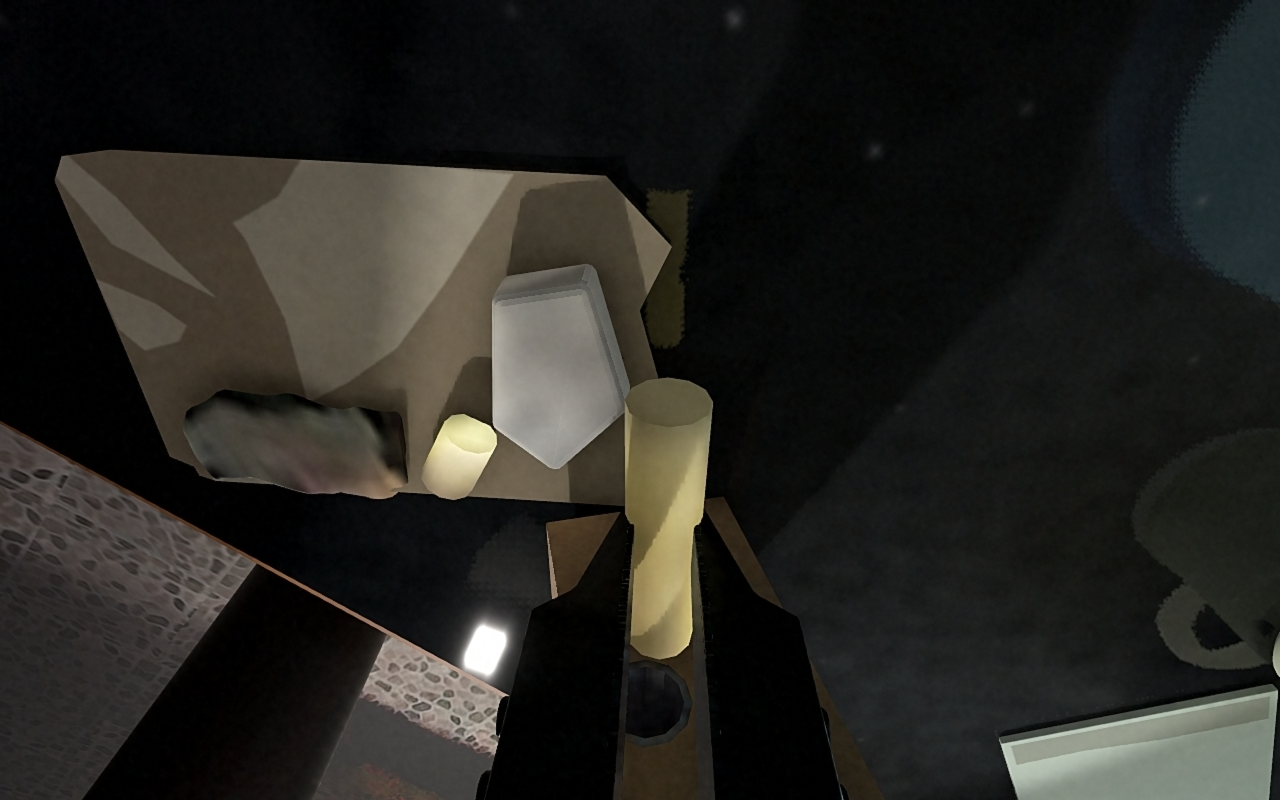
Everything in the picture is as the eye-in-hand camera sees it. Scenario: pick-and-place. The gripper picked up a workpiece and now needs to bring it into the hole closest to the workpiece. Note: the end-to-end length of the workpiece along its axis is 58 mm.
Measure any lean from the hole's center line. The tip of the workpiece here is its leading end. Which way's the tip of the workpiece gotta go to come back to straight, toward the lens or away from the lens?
Toward

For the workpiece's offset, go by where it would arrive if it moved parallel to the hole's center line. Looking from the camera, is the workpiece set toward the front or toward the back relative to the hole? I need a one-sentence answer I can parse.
It is set toward the back.

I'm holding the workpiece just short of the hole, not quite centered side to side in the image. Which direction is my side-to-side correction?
Leftward.
